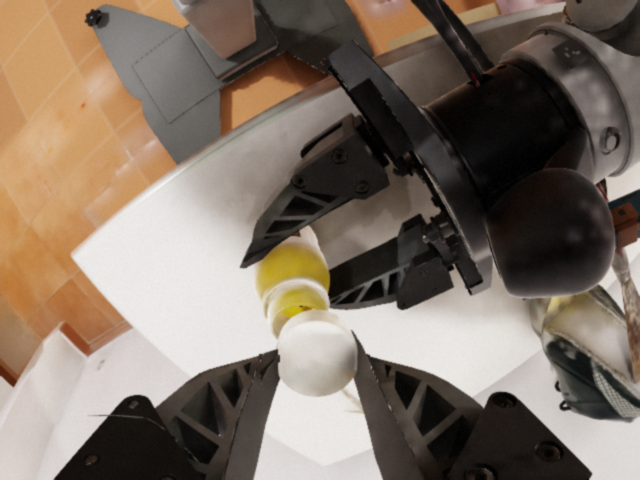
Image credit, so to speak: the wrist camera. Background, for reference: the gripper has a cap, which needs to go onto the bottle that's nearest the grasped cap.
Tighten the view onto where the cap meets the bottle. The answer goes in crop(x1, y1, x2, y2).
crop(240, 240, 380, 380)
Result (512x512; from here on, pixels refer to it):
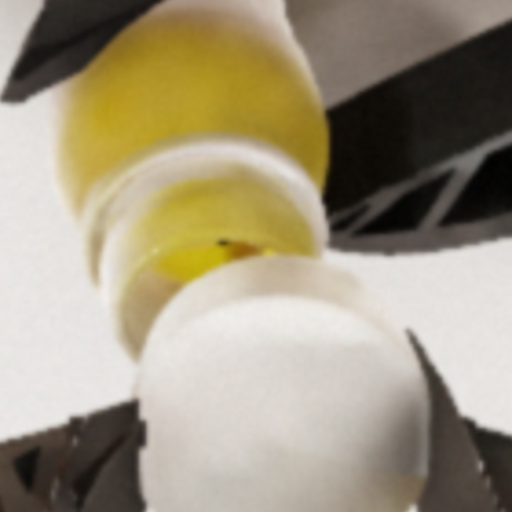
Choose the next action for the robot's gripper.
Swing the cap's rear end 4 degrees right and 26 degrees away from the camera, pivoting on its leading end. Shift the cap 4.7 mm left and 0.9 mm toward the camera. Then guide it straight on.
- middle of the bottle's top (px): (223, 320)
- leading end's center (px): (278, 387)
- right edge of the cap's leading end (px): (416, 360)
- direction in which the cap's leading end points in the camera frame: [-0.03, -0.01, 1.00]
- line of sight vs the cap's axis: 21 degrees
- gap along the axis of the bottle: 11.8 mm
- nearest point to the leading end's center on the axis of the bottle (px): (236, 390)
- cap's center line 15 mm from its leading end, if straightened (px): (302, 487)
